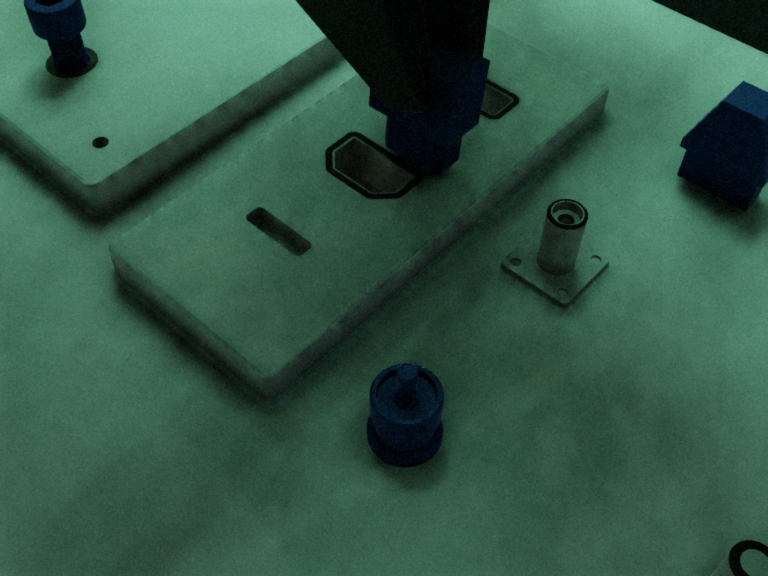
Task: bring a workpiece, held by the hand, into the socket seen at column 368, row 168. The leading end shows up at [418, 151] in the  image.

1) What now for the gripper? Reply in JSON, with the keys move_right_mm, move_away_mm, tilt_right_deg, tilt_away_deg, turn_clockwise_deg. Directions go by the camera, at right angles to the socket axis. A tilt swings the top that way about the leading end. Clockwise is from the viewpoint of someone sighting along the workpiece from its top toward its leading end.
{"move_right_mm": -11.2, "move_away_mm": -3.2, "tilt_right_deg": -4, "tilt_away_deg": -3, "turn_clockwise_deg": 0}

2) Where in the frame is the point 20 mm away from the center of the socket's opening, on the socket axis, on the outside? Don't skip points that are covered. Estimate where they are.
[368, 98]

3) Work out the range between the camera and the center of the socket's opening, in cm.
20.5 cm

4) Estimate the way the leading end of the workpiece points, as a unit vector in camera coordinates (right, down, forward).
[-0.07, 0.66, 0.75]

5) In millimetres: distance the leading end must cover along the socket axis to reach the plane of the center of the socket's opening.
2.6 mm

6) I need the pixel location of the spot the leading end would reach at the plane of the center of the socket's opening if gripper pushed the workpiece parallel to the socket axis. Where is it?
[418, 159]

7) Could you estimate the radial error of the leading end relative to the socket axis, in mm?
11.7
